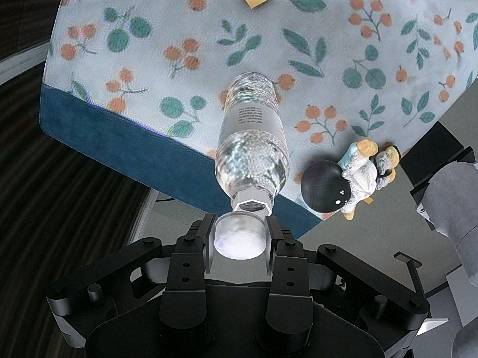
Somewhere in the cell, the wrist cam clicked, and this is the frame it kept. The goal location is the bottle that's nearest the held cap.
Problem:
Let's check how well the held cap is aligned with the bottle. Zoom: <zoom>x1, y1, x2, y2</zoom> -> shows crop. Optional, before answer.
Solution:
<zoom>200, 170, 300, 270</zoom>
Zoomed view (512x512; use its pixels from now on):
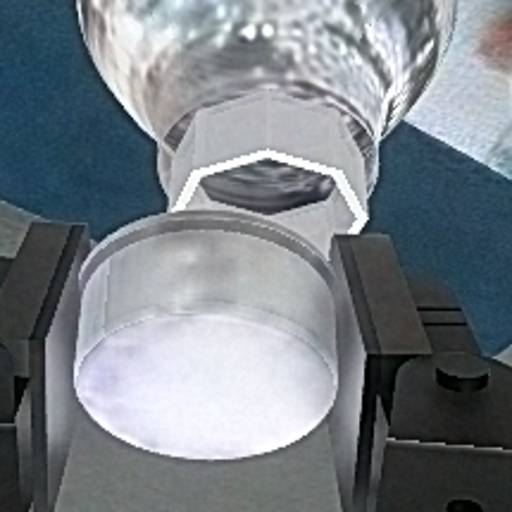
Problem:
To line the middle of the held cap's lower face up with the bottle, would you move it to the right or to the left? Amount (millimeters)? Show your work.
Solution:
Leading end at [208, 298], bottle at [267, 219]
Gap along the axis ≈ 15.2 mm
Pushed straight on, it lands at [212, 203]
Its miss has a component of 56.0 px to the left
Scale that way ≈ 7.81 px/mm
Offset = 56.0 / 7.81 = 7.2 mm
So: 7.2 mm right
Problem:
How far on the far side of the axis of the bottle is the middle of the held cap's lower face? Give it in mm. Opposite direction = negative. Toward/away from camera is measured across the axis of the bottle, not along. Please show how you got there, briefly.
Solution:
Leading end at [208, 298], bottle at [267, 219]
Gap along the axis ≈ 15.2 mm
Pushed straight on, it lands at [212, 203]
Its miss has a component of 15.8 px nearer to the camera
Scale that way ≈ 5.16 px/mm
Offset = 15.8 / 5.16 = 3.1 mm
So: -3.1
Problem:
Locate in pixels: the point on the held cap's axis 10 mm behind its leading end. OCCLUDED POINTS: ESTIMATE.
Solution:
[205, 365]
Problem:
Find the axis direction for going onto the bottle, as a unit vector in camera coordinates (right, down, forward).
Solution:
[0.04, -0.66, 0.75]
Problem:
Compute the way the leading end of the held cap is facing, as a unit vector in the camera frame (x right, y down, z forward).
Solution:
[0.03, -0.64, 0.77]
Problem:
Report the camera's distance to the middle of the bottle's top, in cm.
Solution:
16.3 cm
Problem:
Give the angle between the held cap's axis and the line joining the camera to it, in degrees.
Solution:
51
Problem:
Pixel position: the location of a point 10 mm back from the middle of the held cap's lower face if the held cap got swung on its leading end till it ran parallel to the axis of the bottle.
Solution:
[205, 367]
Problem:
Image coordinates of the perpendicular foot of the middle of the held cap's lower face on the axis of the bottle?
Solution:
[267, 314]
